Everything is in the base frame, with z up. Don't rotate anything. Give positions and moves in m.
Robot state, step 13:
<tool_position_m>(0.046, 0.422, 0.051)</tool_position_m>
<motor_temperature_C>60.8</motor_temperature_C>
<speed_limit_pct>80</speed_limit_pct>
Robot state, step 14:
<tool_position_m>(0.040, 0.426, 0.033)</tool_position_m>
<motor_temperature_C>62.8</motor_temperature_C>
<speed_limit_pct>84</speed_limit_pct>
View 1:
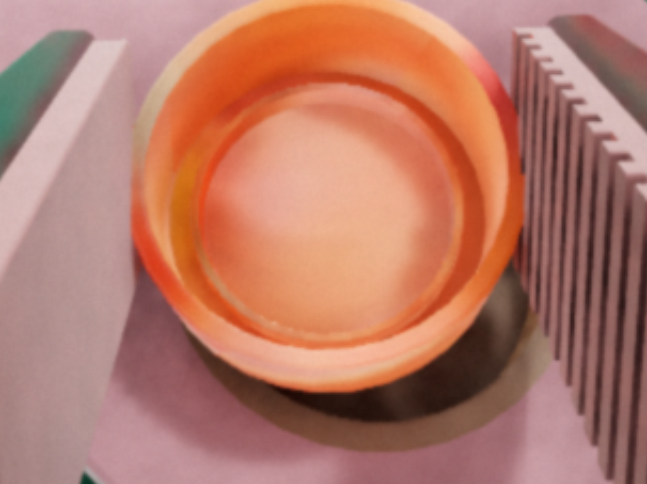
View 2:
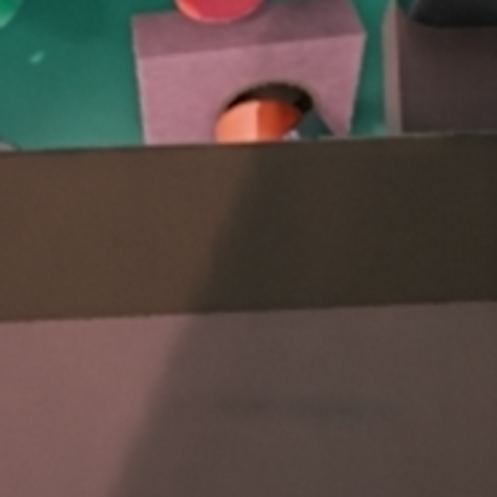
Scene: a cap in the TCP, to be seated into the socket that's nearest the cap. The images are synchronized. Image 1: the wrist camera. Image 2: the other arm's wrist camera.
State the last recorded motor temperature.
62.8 C
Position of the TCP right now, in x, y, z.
(0.040, 0.426, 0.033)
